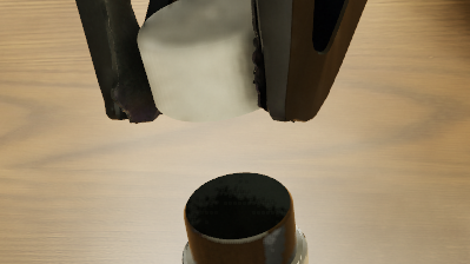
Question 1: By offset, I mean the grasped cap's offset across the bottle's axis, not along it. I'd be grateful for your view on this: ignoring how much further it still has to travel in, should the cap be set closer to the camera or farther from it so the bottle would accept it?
closer
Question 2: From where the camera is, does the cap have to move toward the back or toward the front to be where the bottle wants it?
front
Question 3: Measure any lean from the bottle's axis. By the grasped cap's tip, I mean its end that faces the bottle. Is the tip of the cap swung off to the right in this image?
Yes.
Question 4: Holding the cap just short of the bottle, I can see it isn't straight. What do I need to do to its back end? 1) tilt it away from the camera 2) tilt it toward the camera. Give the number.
2
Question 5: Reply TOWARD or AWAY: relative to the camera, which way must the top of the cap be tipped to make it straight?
TOWARD
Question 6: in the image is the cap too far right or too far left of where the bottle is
too far right
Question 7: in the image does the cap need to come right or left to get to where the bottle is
left
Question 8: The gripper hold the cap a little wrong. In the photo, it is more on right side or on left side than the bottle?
Right side
